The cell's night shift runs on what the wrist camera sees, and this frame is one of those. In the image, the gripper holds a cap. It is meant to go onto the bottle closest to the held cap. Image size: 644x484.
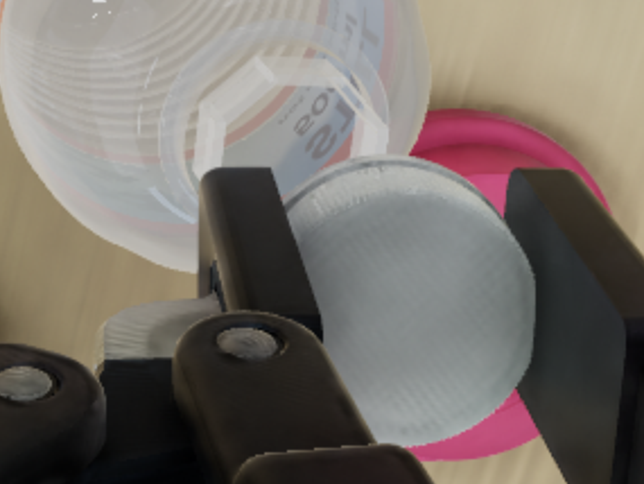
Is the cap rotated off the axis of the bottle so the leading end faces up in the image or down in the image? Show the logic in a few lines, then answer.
Leading end at [381, 283]
10 mm back along its center line: [399, 314]
If it were straight, that would be at [413, 322]
The difference has a component of 7.5 px up in the image
At about 9.05 px/mm, that's 7.5 / 9.05 = 0.8 mm
Its rear end leans asin(0.8 / 10) = 5° that way, so its leading end points down in the image
Answer: down
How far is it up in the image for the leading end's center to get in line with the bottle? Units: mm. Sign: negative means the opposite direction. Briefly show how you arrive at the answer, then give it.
Leading end at [381, 283], bottle at [298, 161]
Gap along the axis ≈ 26.2 mm
Pushed straight on, it lands at [312, 199]
Its miss has a component of 39.1 px down in the image
Scale that way ≈ 7.64 px/mm
Offset = 39.1 / 7.64 = 5.1 mm
Answer: 5.1
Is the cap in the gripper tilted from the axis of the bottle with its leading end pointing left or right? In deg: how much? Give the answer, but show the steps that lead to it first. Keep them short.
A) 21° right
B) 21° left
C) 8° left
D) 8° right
Leading end at [381, 283]
10 mm back along its center line: [399, 314]
If it were straight, that would be at [413, 322]
The difference has a component of 13.2 px left
At about 9.5 px/mm, that's 13.2 / 9.5 = 1.4 mm
Its rear end leans asin(1.4 / 10) = 8° that way, so its leading end points right
Answer: D
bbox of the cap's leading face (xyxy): [247, 153, 516, 408]
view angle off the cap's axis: 21°
